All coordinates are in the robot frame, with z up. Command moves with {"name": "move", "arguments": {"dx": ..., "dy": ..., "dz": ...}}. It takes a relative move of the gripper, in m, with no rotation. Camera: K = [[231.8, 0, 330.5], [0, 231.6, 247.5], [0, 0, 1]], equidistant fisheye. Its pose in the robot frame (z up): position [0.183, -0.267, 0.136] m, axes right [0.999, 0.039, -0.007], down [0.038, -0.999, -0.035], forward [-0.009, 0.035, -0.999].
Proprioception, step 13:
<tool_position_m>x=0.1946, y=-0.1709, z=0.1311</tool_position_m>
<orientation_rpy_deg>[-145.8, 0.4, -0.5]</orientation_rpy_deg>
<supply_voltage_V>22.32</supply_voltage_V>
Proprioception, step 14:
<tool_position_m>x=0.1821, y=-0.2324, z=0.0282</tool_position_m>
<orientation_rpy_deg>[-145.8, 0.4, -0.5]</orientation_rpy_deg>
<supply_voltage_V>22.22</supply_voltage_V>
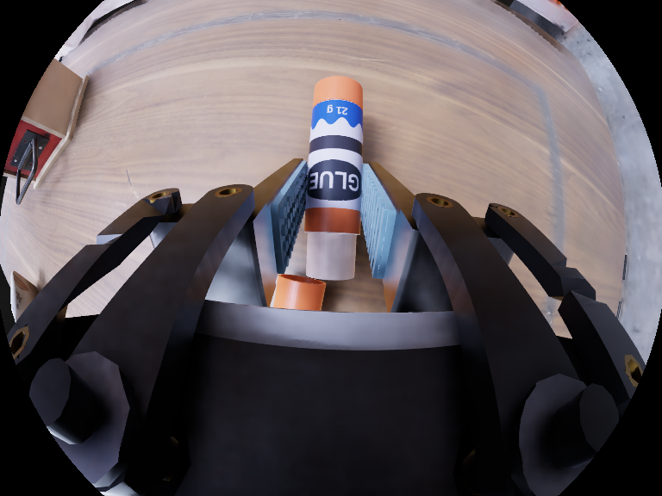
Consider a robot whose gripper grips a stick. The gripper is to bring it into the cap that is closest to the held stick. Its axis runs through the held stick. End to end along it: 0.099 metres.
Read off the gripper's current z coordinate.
0.0282 m

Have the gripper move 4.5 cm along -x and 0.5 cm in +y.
{"name": "move", "arguments": {"dx": -0.0450, "dy": 0.0050, "dz": 0.0000}}

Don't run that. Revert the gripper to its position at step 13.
{"name": "move", "arguments": {"dx": 0.0125, "dy": 0.0615, "dz": 0.1029}}
